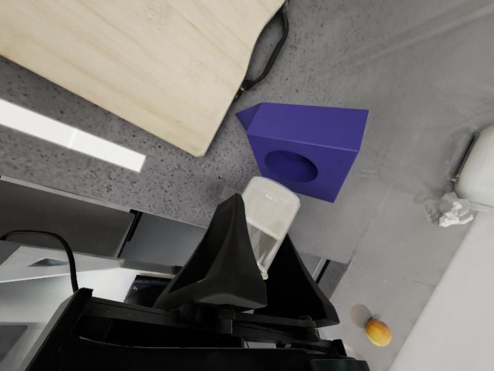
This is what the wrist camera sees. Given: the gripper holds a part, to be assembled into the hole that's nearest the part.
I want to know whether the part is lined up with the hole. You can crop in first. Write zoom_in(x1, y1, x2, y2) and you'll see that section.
zoom_in(190, 110, 340, 260)
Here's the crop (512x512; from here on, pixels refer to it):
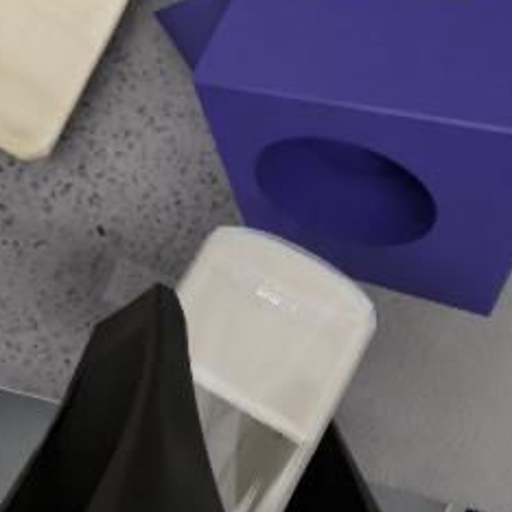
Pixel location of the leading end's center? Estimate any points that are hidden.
(296, 268)
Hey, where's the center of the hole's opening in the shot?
(339, 197)
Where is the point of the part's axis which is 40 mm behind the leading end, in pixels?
(211, 422)
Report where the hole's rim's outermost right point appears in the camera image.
(431, 229)
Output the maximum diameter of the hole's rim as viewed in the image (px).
190 px
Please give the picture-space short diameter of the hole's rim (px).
96 px
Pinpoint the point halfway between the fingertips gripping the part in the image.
(216, 351)
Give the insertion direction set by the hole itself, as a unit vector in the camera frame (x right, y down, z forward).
[0.40, -0.86, 0.33]
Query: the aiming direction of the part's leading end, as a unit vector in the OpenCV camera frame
[0.50, -0.84, 0.19]
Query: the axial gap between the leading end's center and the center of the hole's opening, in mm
21 mm
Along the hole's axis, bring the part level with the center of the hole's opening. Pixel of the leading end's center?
(326, 193)
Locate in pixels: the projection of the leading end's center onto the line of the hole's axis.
(310, 272)
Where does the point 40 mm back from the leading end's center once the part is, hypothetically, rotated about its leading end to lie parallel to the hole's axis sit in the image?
(232, 432)
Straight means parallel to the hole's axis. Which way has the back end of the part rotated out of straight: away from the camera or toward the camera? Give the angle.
Away from the camera, 6.8°
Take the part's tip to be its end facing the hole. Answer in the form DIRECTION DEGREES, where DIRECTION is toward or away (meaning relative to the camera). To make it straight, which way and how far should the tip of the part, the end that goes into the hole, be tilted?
away 6.8
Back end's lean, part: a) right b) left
b
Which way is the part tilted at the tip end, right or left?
Right
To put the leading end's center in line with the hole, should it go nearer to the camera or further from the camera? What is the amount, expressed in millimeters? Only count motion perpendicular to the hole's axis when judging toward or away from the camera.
nearer, 1 mm
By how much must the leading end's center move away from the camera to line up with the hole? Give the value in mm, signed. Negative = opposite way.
-1
